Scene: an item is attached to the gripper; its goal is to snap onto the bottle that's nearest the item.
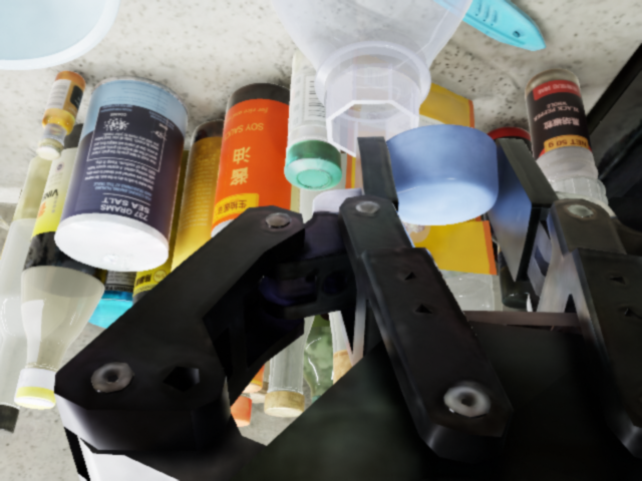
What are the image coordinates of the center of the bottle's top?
(372,130)
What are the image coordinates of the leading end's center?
(435,154)
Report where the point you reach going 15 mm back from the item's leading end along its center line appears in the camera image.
(438,204)
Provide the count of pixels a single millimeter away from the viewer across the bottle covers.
2.3
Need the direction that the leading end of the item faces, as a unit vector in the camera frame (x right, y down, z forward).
[0.01, -0.93, 0.36]
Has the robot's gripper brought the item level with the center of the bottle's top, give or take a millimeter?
No
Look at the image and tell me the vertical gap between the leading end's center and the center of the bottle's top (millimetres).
5 mm
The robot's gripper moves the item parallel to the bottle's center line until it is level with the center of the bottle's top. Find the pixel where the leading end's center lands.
(434,138)
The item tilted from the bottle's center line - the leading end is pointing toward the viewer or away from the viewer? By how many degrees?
Toward, 7.0°
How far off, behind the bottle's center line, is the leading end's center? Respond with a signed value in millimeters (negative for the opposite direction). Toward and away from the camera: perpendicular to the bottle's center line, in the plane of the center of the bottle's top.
5
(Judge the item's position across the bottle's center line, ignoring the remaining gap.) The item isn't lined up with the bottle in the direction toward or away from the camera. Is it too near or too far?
Too far
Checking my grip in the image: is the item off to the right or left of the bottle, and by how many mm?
Right, 17 mm
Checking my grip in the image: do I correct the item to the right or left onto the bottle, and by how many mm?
Left, 17 mm
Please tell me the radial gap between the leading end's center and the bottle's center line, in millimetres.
18 mm
